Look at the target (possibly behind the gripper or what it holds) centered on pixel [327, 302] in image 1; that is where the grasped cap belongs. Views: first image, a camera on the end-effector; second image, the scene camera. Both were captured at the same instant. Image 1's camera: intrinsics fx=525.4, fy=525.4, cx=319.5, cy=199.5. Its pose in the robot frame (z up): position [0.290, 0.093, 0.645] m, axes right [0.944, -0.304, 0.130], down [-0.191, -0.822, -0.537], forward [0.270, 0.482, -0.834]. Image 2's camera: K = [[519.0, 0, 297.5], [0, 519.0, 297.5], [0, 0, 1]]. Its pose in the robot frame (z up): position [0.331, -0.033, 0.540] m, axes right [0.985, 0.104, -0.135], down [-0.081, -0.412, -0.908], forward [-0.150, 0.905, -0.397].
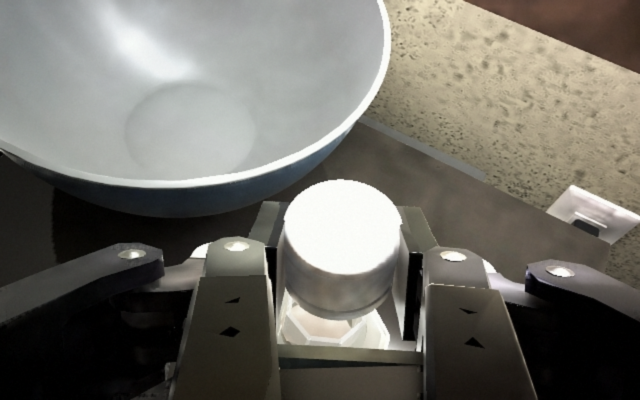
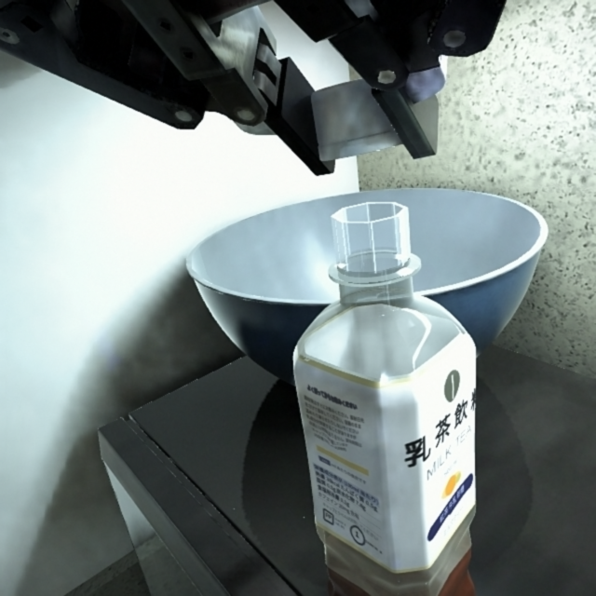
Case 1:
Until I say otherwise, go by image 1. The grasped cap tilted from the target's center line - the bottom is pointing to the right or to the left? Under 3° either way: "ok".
Right
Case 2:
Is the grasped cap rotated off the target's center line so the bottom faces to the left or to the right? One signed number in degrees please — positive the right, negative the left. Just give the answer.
7
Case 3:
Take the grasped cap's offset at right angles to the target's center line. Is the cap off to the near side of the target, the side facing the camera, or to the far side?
far
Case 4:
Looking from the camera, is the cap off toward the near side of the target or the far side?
Far side
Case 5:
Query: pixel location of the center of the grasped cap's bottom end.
(338, 268)
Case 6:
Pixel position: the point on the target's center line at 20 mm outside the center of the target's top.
(337, 275)
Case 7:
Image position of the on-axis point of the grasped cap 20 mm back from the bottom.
(342, 229)
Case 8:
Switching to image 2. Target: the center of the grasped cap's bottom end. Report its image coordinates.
(367, 150)
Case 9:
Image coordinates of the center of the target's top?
(369, 211)
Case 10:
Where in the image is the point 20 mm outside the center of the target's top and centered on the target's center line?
(364, 152)
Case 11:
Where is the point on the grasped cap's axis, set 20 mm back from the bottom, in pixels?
(356, 87)
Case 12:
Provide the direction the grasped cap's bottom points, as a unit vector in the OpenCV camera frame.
[0.21, 0.93, 0.30]
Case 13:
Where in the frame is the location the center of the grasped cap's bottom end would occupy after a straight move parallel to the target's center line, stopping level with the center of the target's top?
(371, 209)
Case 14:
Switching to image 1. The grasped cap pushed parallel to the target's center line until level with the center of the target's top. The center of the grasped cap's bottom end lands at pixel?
(328, 296)
